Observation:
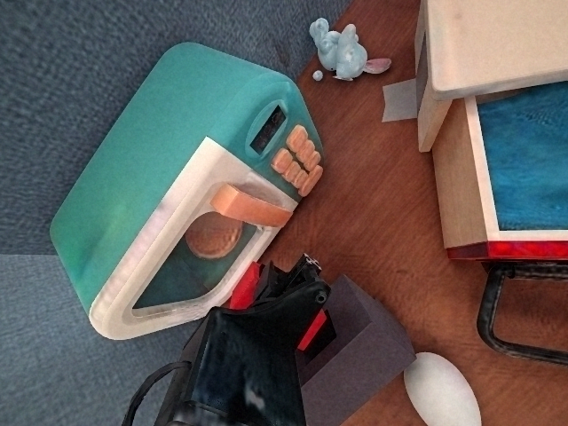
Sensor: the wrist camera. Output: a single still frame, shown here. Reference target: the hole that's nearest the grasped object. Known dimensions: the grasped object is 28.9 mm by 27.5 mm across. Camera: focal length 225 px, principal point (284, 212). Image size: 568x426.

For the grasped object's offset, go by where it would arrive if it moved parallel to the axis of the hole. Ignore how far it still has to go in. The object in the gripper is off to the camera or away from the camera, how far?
Away from the camera, 7 mm.

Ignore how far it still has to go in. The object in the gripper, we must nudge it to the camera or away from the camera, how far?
To the camera, 7 mm.

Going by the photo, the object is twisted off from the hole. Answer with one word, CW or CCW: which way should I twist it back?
CW

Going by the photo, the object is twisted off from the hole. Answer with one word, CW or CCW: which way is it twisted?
CCW

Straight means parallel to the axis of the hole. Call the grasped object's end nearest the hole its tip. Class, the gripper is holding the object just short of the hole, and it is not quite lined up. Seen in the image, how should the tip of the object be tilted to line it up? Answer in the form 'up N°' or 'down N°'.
down 8°

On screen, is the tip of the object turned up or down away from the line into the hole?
up

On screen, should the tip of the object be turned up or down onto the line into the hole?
down

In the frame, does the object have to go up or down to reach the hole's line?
It has to go down in the frame.

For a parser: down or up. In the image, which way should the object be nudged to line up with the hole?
down
